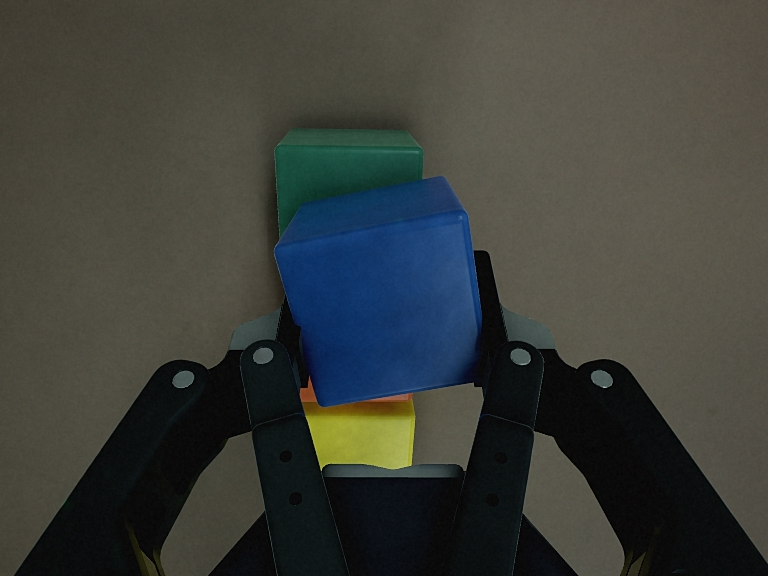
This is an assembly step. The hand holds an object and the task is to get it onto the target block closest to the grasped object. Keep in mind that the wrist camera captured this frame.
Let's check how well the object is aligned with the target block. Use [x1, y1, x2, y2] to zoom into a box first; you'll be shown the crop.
[230, 90, 630, 490]
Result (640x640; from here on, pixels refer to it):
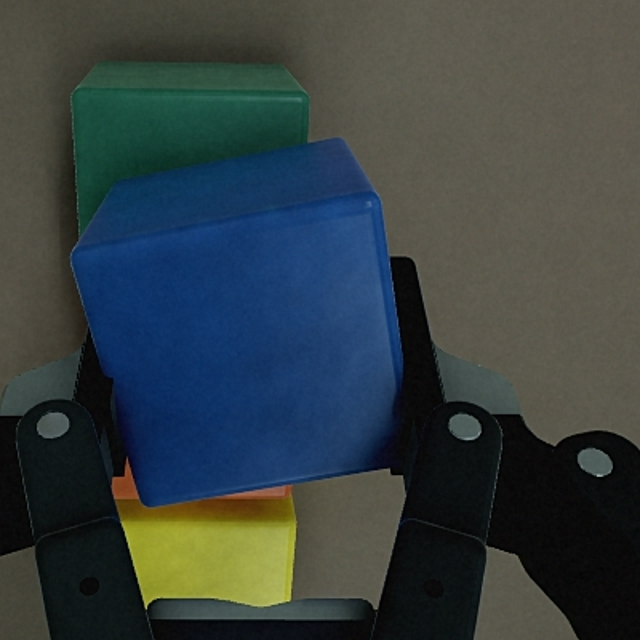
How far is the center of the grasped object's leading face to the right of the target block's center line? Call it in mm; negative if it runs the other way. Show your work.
Leading end at (249, 267), target block at (191, 208)
Gap along the axis ≈ 4.0 mm
Pushed straight on, it lands at (248, 261)
Its miss has a component of 50.5 px right
Scale that way ≈ 4.53 px/mm
Offset = 50.5 / 4.53 = 11.1 mm
So: 11.1
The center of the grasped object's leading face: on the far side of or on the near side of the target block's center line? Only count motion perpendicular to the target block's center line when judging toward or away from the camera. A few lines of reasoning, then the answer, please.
Leading end at (249, 267), target block at (191, 208)
Gap along the axis ≈ 4.0 mm
Pushed straight on, it lands at (248, 261)
Its miss has a component of 59.1 px to the far side
Scale that way ≈ 4.33 px/mm
Offset = 59.1 / 4.33 = 13.6 mm
So: Far side
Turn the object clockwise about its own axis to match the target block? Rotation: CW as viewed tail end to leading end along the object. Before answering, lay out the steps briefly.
Across its leading end, its midline runs from (140, 288) to (361, 246)
Matched to the target block, that would run from (136, 265) to (362, 269)
So it's rolled about 12° counterclockwise
So: Yes
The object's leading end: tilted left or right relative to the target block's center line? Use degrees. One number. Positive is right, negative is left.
3
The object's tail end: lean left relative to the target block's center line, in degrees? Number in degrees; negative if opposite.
3
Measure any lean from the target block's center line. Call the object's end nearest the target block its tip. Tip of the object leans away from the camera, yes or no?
Yes
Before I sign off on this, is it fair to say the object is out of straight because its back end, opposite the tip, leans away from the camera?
No
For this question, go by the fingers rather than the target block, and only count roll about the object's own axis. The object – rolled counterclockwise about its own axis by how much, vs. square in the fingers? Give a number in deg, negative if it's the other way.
11
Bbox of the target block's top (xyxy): [69, 89, 311, 313]
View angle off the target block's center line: 16 degrees
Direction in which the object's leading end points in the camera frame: [0.00, -0.38, 0.92]
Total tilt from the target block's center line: 4 degrees
